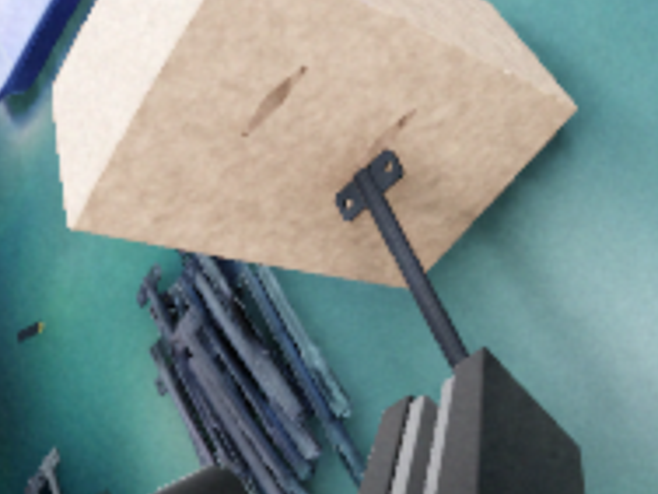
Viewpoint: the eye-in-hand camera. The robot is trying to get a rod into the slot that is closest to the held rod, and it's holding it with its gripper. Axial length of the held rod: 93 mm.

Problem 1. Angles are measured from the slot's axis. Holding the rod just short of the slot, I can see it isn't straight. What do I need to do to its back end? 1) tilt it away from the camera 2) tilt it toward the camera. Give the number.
2
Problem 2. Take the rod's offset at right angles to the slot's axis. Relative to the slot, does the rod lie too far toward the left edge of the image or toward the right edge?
It lies too far toward the left edge.
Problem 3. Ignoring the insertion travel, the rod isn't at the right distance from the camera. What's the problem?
It's too far from the camera.
